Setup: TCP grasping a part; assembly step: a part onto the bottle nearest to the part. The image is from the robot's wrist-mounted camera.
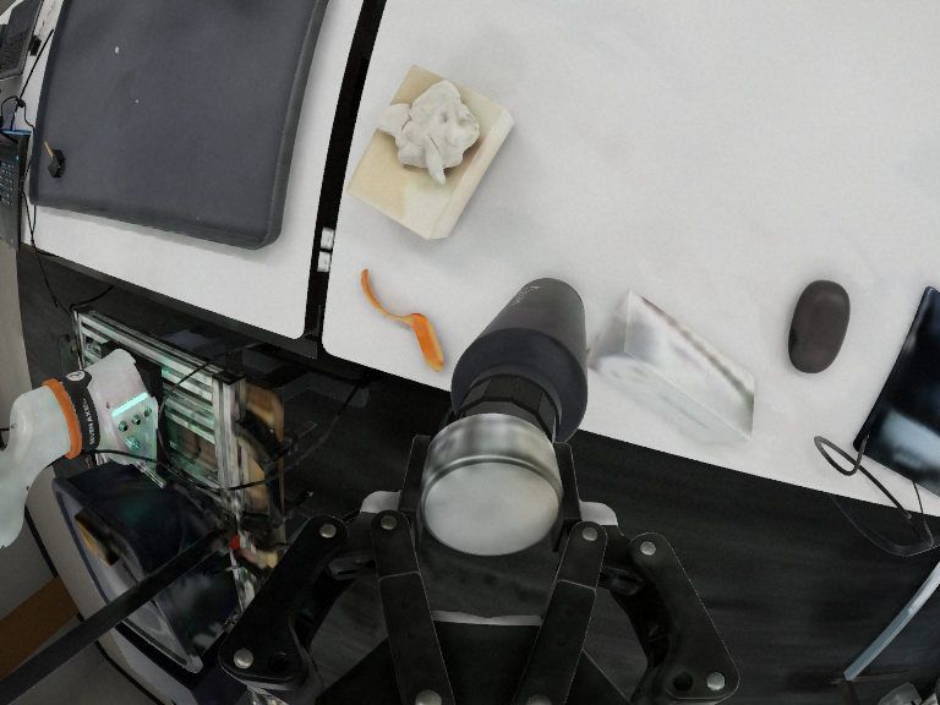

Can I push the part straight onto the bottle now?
Not yet. Tilt the part's back end 15 degrees left and 3 degrees to the near side, pivoting on its leading end. Shift the part 0.002 m to the near side. Then guide it straight on.
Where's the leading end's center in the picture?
(490, 468)
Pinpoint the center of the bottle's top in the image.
(499, 446)
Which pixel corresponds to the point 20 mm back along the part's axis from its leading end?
(491, 504)
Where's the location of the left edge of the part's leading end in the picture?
(425, 453)
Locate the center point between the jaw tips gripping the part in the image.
(491, 451)
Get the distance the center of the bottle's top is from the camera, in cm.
17.8 cm
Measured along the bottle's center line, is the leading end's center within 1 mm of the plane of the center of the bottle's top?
No
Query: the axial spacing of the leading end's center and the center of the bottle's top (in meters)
0.014 m
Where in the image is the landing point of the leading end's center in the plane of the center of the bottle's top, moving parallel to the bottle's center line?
(497, 450)
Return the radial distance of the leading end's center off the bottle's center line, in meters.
0.002 m
